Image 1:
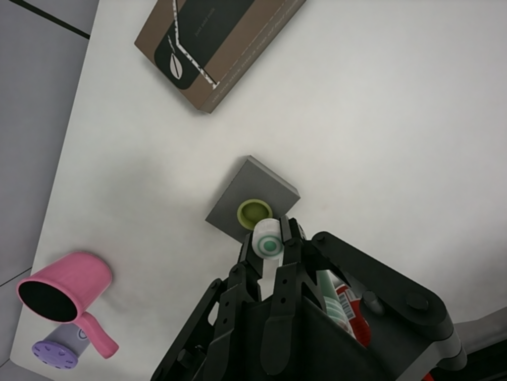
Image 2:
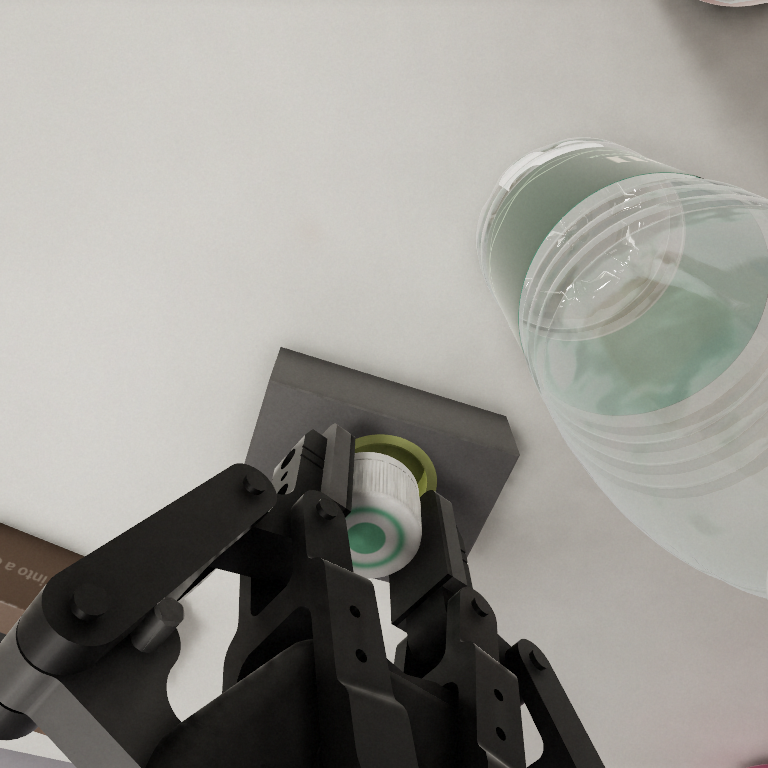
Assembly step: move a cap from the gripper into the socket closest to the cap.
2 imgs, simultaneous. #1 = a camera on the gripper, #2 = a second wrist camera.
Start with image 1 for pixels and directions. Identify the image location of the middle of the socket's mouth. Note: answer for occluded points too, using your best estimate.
(254, 215)

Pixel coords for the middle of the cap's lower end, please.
(269, 232)

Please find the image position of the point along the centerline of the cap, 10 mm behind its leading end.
(269, 239)

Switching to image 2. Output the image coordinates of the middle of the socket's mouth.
(380, 483)

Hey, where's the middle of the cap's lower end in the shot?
(367, 494)

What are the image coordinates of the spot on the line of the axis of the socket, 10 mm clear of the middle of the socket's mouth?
(380, 500)

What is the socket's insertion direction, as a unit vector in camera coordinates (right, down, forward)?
[-0.01, -0.44, 0.90]

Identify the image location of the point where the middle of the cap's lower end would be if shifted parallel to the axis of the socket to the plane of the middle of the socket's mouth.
(368, 443)

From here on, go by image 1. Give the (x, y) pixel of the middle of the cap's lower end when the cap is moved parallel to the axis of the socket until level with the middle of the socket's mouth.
(269, 216)

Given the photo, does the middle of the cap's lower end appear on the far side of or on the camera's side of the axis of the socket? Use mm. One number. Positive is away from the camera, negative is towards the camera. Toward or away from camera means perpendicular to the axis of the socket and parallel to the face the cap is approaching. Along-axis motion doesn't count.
0.3

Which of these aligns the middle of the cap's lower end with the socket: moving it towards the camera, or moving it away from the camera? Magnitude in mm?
0.3 mm towards

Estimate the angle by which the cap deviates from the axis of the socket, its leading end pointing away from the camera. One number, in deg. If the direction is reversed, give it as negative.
1
